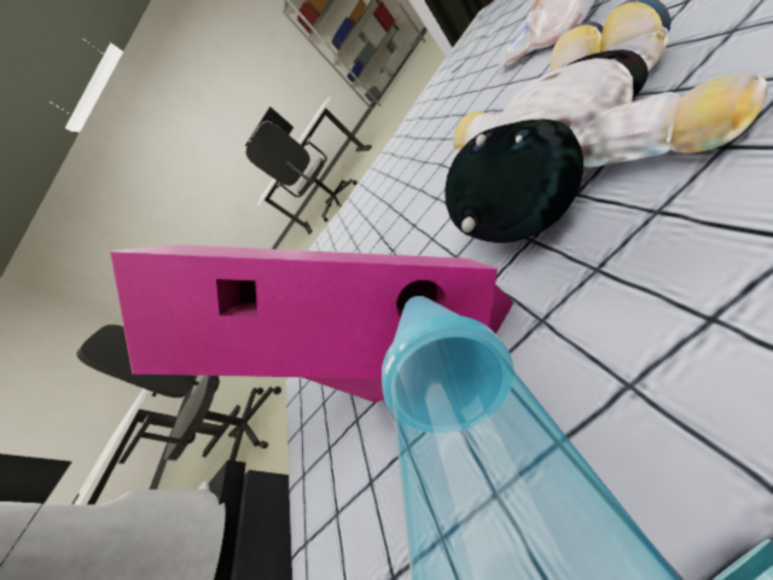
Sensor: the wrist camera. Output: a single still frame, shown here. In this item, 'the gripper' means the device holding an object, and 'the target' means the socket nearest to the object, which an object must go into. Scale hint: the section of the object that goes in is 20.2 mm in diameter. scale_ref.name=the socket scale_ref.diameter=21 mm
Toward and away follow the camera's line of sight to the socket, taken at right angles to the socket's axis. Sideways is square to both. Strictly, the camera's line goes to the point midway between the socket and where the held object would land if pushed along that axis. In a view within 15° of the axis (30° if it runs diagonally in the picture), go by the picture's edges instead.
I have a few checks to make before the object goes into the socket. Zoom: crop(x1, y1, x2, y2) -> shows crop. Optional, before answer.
crop(300, 250, 490, 440)
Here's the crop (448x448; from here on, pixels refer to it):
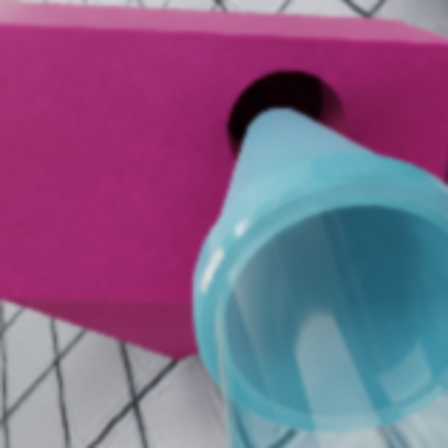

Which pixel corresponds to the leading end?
(278,137)

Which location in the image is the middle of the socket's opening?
(287,129)

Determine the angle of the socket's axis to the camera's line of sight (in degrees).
20

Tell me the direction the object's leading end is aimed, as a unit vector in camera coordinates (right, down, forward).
[-0.06, -0.34, 0.94]

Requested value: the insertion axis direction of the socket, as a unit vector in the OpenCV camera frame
[-0.05, -0.23, 0.97]

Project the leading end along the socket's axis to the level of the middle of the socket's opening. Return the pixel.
(276,134)

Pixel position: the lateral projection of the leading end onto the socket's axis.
(289,132)

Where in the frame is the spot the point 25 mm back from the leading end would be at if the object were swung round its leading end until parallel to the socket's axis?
(308,193)

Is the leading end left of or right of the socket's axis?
Left

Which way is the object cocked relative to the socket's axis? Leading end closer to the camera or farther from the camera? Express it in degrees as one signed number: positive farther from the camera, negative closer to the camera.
-6

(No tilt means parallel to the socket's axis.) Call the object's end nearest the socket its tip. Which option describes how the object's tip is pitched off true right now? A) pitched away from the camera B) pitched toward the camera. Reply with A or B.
B

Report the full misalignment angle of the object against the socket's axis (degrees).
7
